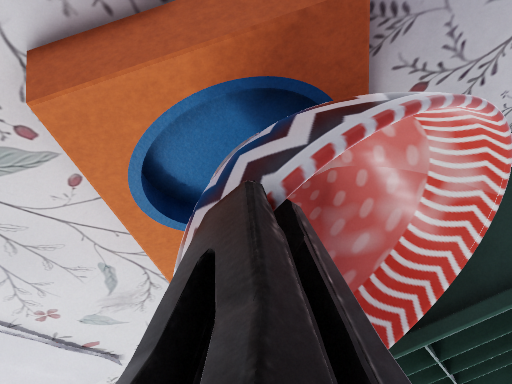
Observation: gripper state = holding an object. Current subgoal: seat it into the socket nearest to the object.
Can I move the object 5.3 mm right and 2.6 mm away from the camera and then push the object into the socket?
No. That move goes the wrong way. Tilt the object's tail end 18.2 degrees left and 5.5 degrees away from the camera, pivoting on its leading end. Shift the object 5.3 mm left and 2.6 mm away from the camera. Then guide it straight in.
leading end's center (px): [264, 186]
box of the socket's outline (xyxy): [141, 88, 335, 227]
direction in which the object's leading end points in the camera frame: [-0.53, -0.56, 0.63]
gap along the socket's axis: 13.8 mm
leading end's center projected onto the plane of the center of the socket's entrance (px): [253, 158]
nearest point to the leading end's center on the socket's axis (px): [251, 195]
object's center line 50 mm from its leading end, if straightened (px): [312, 314]
